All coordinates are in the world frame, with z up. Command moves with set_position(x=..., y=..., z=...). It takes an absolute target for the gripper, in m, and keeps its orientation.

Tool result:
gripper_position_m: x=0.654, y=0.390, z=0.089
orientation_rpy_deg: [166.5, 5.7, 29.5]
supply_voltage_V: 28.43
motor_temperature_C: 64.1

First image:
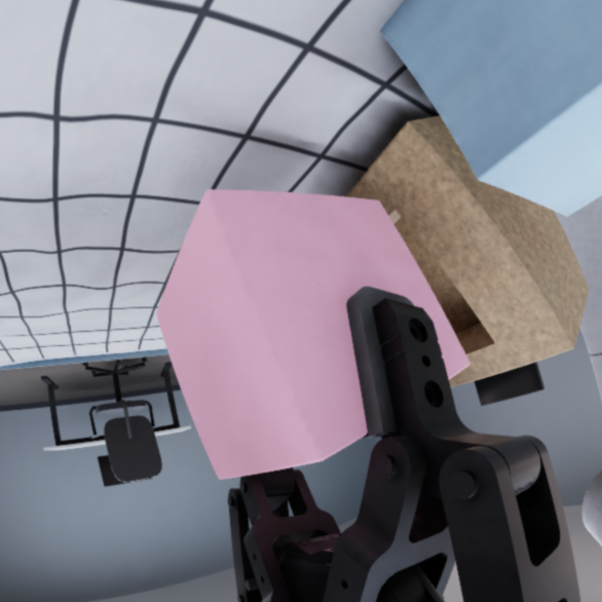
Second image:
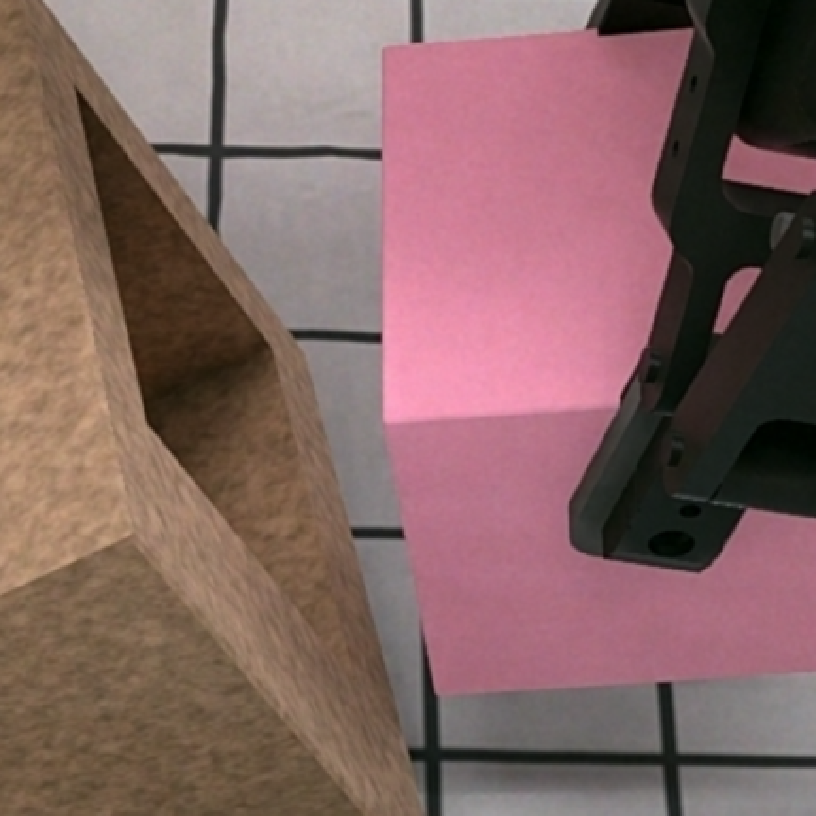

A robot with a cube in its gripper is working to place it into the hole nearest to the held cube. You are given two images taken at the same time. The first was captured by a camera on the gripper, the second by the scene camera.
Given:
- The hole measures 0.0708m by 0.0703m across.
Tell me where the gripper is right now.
x=0.654, y=0.390, z=0.089
